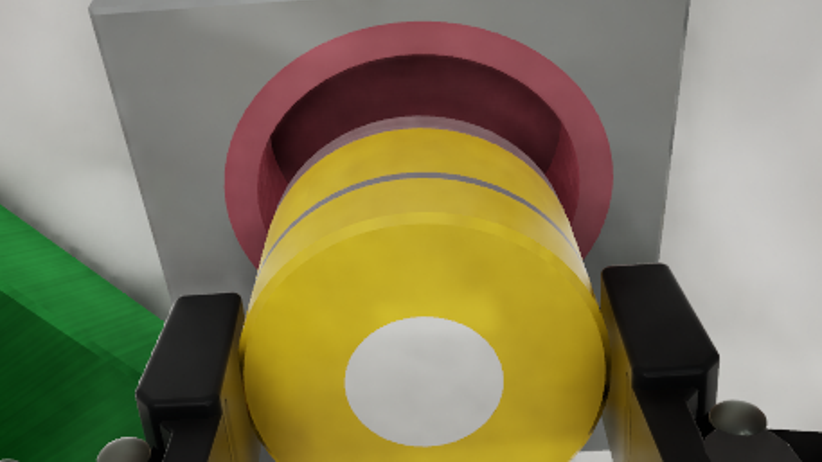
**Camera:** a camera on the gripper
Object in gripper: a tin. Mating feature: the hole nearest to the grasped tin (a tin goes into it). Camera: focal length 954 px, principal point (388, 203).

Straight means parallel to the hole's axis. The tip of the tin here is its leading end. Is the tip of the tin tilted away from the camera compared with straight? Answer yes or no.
yes

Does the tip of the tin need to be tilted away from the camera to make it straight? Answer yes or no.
no

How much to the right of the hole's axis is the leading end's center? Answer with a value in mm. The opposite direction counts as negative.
0

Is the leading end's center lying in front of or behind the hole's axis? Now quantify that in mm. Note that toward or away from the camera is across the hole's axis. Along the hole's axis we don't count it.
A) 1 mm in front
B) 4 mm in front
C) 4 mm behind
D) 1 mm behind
C

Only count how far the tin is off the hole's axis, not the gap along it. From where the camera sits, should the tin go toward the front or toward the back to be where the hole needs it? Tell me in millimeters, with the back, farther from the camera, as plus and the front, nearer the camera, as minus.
-4 mm

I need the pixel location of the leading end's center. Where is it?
(418, 254)

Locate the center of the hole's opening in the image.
(418, 198)

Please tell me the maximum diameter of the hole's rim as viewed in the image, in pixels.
323 px

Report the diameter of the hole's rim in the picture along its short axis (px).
260 px

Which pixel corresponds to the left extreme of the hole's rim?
(258, 205)

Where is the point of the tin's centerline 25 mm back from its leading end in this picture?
(423, 372)

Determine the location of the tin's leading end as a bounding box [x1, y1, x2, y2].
[270, 115, 568, 376]

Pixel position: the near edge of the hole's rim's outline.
(411, 54)

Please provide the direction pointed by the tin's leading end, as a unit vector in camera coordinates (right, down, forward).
[0.01, -0.44, 0.90]

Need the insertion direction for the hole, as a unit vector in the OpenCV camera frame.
[0.00, -0.60, 0.80]

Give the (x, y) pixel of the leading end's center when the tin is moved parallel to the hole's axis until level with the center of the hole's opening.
(417, 219)

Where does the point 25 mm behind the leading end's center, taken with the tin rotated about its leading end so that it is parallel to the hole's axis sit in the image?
(425, 406)
